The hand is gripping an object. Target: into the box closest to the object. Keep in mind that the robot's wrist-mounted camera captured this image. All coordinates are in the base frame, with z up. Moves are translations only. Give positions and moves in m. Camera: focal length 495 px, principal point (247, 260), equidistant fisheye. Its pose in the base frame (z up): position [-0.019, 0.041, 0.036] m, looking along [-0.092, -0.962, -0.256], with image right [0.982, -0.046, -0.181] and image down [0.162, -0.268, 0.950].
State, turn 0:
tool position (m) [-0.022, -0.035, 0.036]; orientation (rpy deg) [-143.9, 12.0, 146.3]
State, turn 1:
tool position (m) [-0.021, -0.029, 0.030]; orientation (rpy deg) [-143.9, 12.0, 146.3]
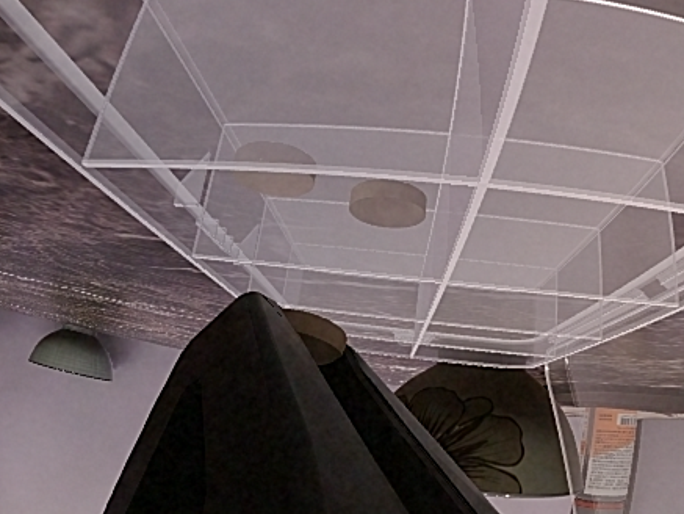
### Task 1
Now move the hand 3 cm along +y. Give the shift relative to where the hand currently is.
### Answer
[0.000, 0.030, 0.000]
